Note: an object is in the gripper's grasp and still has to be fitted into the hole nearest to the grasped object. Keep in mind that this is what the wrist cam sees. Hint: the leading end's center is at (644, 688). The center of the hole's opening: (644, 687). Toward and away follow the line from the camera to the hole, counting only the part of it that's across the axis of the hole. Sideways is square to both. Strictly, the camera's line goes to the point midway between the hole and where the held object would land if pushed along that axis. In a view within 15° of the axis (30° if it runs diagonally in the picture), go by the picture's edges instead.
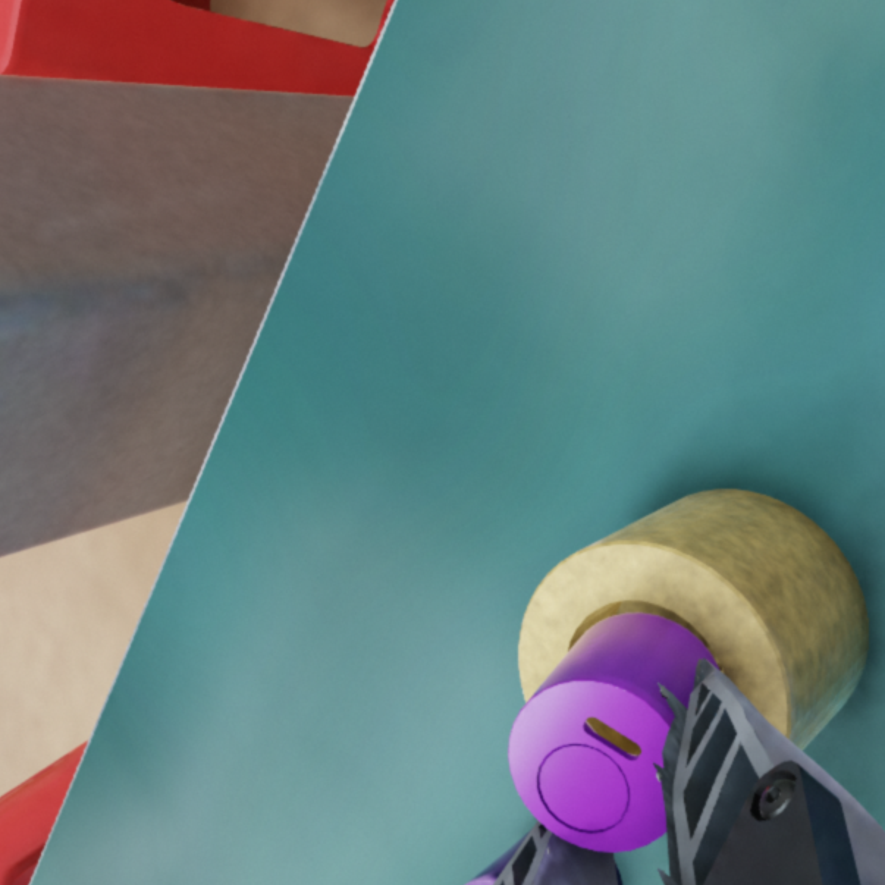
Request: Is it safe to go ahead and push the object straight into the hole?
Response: Not yet. Tilt the object's rear end 9° toward the top of the picture and 9° away from the viewer, pivoting on its leading end. Shift the object 4 mm away from the viewer. Then push it straight in.

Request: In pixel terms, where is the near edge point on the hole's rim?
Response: (706, 640)

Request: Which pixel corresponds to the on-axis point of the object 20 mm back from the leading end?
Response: (613, 738)

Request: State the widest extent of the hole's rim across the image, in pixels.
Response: 185 px

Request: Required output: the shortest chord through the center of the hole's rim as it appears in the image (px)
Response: 148 px

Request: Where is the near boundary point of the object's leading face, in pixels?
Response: (702, 641)

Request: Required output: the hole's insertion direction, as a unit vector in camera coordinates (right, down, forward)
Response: [0.57, -0.20, 0.80]

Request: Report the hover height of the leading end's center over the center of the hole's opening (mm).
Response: 5 mm

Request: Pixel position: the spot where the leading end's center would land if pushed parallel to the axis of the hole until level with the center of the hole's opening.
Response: (658, 678)

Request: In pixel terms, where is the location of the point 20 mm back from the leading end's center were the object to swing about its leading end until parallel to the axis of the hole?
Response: (586, 732)

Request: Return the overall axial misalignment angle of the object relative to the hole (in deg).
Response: 13°
